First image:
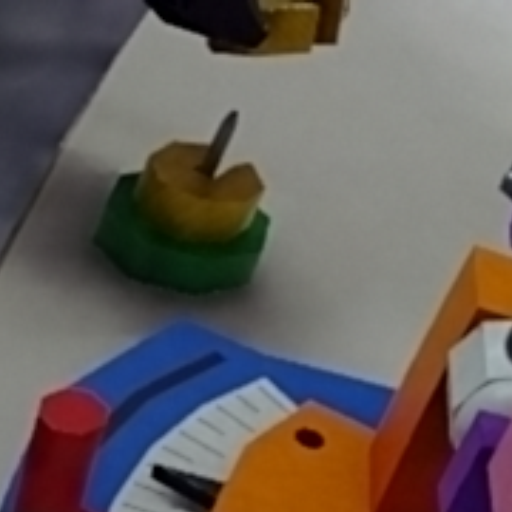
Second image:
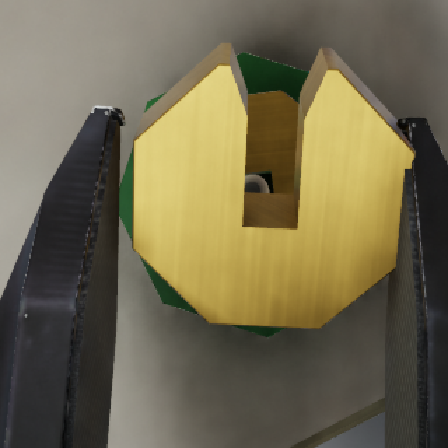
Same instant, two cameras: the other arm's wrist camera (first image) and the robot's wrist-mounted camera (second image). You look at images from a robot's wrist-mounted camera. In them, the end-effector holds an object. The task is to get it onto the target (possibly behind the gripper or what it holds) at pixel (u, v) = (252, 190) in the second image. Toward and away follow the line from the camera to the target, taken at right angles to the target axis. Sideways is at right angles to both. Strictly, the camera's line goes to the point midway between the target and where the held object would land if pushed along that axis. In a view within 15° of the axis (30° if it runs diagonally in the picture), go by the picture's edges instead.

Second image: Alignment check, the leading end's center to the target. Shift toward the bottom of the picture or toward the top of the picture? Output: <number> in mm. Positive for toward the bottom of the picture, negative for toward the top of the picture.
2.6
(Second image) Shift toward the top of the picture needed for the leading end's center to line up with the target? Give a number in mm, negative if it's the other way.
-2.6
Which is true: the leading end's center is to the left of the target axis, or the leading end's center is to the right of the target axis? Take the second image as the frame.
Right
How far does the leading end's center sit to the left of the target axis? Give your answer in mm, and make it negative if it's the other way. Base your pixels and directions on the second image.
-3.0
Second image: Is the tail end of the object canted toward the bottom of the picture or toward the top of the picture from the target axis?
Down
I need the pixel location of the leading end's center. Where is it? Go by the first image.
(271, 44)
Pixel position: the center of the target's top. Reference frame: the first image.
(233, 114)
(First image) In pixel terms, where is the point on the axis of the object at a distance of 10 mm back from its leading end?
(277, 8)
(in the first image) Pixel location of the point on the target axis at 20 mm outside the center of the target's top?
(264, 50)
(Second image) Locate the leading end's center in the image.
(269, 169)
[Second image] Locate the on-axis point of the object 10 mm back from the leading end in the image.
(270, 194)
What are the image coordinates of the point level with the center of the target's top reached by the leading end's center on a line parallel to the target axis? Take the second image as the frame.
(269, 174)
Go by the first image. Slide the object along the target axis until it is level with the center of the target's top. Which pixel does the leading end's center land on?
(234, 120)
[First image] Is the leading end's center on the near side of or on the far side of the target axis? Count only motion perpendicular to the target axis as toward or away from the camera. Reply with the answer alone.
Near side
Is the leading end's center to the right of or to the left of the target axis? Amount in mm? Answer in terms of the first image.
1.0 mm right
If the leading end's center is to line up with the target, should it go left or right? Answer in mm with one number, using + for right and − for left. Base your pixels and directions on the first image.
-1.0
